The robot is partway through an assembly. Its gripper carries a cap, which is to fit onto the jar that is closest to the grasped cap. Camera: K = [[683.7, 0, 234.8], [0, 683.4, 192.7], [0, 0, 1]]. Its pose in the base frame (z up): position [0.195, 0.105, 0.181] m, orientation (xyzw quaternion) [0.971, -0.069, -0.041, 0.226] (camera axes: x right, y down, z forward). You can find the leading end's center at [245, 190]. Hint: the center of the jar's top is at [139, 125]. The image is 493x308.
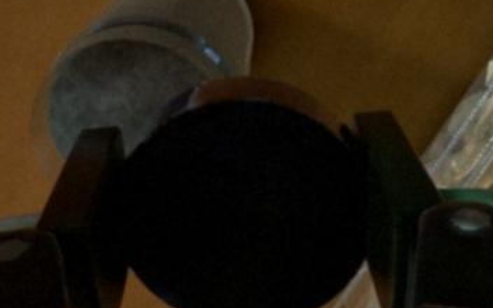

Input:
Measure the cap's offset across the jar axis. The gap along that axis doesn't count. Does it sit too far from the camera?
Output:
Yes.

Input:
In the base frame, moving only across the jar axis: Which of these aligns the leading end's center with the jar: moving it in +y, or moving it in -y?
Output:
+y

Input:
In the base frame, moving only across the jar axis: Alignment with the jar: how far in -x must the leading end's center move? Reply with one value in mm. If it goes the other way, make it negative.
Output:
+21

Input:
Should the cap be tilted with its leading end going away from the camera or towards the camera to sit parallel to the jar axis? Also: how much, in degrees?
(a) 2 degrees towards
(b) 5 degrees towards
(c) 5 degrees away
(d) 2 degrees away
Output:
d

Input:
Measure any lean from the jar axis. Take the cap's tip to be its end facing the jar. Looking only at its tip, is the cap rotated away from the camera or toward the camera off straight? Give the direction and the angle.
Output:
Toward the camera, 2°

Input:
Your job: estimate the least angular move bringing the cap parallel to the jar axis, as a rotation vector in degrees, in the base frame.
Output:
[-2, 0, 0]

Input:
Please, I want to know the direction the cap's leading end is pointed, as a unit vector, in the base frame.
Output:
[0.01, 0.03, -1.00]

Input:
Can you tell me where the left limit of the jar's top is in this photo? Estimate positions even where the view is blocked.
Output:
[49, 101]

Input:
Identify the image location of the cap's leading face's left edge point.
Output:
[128, 159]

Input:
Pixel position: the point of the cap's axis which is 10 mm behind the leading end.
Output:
[243, 217]

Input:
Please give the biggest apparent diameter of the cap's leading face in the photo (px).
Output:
240 px

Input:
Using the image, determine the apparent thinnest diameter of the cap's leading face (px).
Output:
212 px

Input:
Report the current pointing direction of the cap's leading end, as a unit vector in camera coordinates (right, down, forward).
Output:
[0.05, -0.47, 0.88]

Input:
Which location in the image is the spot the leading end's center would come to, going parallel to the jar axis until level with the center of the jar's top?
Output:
[247, 158]
